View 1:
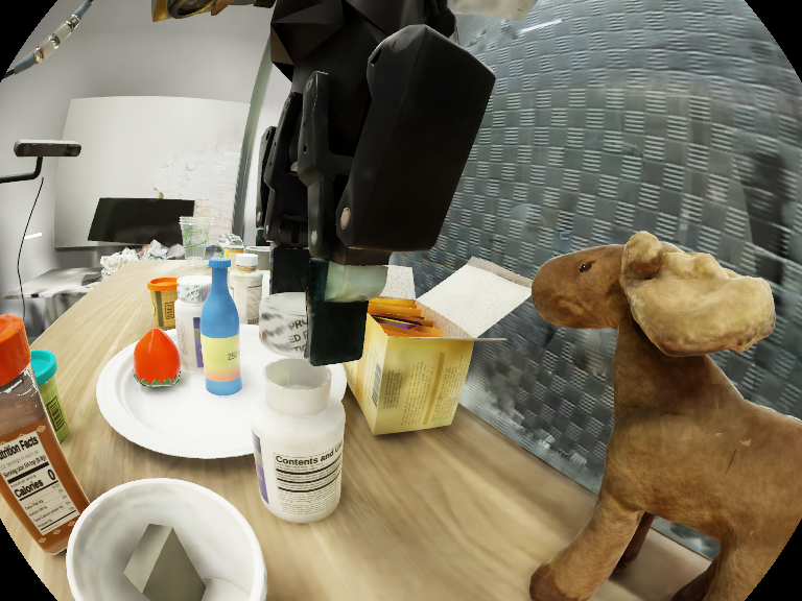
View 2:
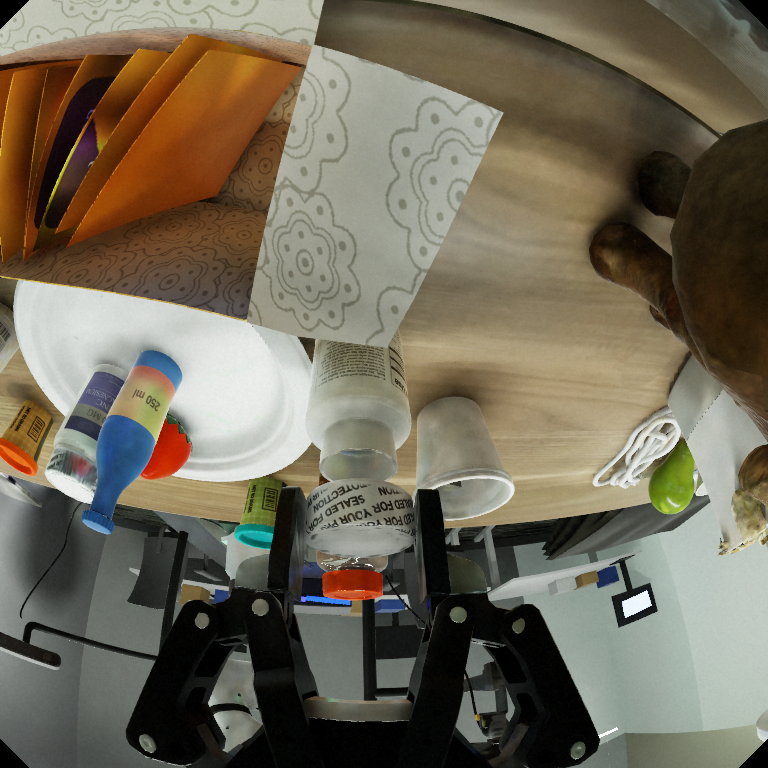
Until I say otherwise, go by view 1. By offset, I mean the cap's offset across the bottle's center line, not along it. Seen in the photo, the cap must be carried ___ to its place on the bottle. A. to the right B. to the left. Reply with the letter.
B

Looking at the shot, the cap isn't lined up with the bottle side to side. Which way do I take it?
Left

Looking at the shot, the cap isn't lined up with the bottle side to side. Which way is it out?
Right
